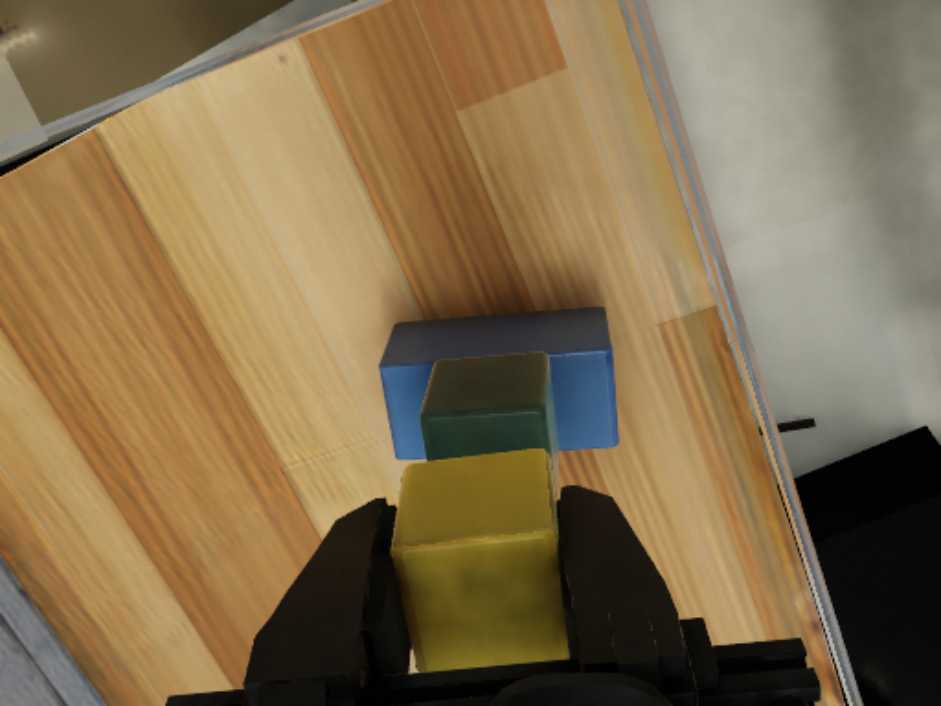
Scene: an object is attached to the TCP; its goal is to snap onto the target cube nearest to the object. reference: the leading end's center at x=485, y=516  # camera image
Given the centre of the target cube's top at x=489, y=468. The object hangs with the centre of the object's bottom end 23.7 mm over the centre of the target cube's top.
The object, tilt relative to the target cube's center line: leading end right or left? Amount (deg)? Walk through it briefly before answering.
Leading end at x=485, y=516
20 mm back along its center line: x=484, y=576
If it were straight, that would be at x=477, y=578
The difference has a component of 6.6 px right
At about 5.32 px/mm, that's 6.6 / 5.32 = 1.2 mm
Its tail end leans asin(1.2 / 20) = 3° that way, so its leading end points left
So: left, 3 degrees
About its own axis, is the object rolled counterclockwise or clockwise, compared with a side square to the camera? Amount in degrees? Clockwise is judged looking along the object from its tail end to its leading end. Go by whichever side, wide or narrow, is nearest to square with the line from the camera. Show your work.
Across its leading end, its midline runs from x=414, y=524 to x=557, y=507
Square to the camera, that would run from x=413, y=515 to x=557, y=517
So it's rolled about 9° counterclockwise
So: counterclockwise, 9 degrees
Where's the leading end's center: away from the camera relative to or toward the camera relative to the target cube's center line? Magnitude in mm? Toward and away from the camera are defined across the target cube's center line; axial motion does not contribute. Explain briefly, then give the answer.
Leading end at x=485, y=516, target cube at x=489, y=468
Gap along the axis ≈ 23.7 mm
Pushed straight on, it lands at x=492, y=456
Its miss has a component of 13.1 px toward the camera
Scale that way ≈ 3.7 px/mm
Offset = 13.1 / 3.7 = 3.5 mm
So: toward, 3.5 mm
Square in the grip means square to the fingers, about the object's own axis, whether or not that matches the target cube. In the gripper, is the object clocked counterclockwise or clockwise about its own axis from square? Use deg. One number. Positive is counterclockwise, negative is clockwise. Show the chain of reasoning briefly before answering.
Across its leading end, its midline runs from x=414, y=524 to x=557, y=507
Square in the fingers, that would run from x=414, y=523 to x=557, y=508
So it's rolled about 1° counterclockwise
So: 1
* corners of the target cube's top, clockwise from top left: x=417, y=416, x=545, y=406, x=558, y=519, x=437, y=526
